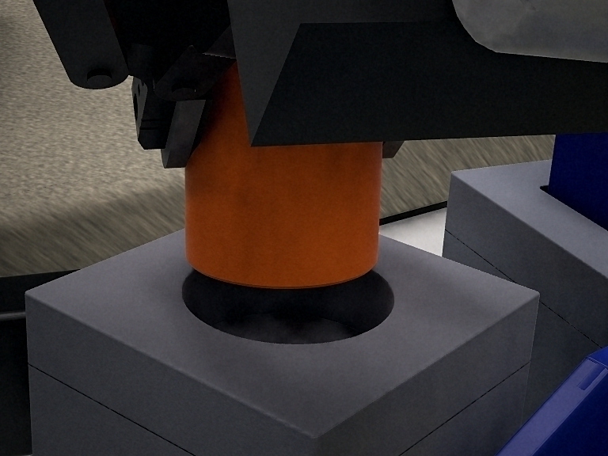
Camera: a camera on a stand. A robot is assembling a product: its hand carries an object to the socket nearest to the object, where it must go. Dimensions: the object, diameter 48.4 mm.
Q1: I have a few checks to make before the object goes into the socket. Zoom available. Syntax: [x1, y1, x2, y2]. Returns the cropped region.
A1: [190, 90, 550, 450]
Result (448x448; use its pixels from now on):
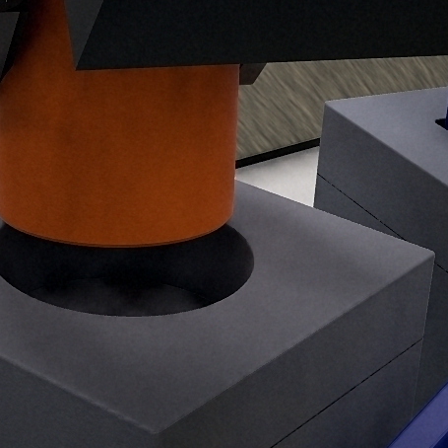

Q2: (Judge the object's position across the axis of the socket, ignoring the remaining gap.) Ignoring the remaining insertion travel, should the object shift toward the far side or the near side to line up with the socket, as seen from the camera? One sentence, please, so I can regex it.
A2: It should shift toward the near side.

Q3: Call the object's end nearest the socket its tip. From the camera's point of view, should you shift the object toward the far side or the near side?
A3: The near side

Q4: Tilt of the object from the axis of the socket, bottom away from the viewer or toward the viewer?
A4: toward

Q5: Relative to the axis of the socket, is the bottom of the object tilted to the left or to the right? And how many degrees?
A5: right, 2°

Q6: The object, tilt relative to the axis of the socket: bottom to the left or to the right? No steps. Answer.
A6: right

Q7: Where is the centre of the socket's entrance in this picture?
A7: [122, 251]

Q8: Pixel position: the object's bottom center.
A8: [113, 207]

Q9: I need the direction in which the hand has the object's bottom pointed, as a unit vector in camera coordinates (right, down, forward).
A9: [-0.02, 0.96, 0.30]

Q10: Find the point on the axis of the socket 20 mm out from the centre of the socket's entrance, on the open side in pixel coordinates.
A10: [126, 158]

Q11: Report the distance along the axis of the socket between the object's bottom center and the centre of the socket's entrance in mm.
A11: 6 mm

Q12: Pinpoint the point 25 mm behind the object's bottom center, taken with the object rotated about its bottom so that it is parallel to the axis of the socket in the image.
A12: [119, 91]

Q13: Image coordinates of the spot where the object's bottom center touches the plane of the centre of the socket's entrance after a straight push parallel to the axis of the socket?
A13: [112, 233]
